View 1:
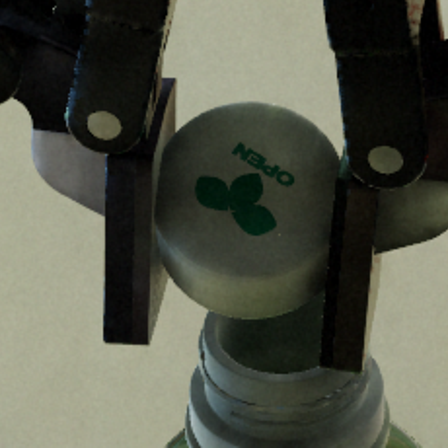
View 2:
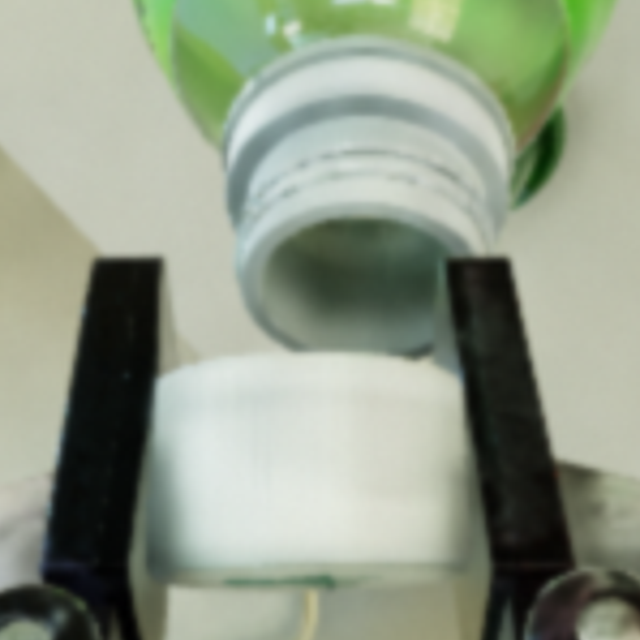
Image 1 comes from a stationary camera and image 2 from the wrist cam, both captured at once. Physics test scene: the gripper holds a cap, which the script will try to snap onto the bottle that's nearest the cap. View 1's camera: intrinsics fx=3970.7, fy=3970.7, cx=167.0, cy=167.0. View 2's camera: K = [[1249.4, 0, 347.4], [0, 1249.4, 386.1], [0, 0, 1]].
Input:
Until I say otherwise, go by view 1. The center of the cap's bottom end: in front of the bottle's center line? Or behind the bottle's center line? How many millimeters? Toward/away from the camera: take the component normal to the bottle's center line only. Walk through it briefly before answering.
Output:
View 1: leading end at [253, 231], bottle at [283, 326]
View 2: leading end at [307, 390], bottle at [363, 292]
Let g be the gap along the axis, d the offset away from view 1's camera, and s the offset to the right in view 1
s ≈ -4.0 mm
In view 1 it looks 14.8 mm out along the axis: 0.73 g + 0.69 d = 14.8
In view 2 it looks 9.2 mm out along the axis: 0.74 g - 0.66 d - 0.13 s = 9.2
Solving: g = 15.9 mm, d = 4.7 mm
So: Behind, 4.7 mm
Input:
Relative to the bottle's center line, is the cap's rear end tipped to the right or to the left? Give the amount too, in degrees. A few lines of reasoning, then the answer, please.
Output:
Leading end at [253, 231]
10 mm back along its center line: [250, 206]
If it were straight, that would be at [250, 183]
The difference has a component of 1.4 px to the left
At about 6.57 px/mm, that's 1.4 / 6.57 = 0.2 mm
Its rear end leans asin(0.2 / 10) = 1° that way, so its leading end points to the right
So: Left, 1 degree
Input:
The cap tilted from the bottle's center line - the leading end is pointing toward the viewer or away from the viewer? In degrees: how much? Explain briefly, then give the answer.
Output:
If it were straight, the cap would be seen about 48° from end-on
It's seen about 23° from end-on
Its rear end leans 48 - 23 = 25° toward the viewer, so its leading end points away from the viewer
So: Away, 25 degrees
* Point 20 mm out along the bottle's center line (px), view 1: [278, 231]
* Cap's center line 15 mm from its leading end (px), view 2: [309, 554]
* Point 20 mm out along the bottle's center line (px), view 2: [357, 452]
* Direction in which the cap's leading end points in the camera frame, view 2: [-0.02, -0.97, 0.23]
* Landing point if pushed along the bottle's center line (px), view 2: [316, 264]
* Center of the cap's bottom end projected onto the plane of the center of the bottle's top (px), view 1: [257, 307]
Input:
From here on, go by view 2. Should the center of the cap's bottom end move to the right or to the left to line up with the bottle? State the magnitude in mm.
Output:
Right, 4.9 mm
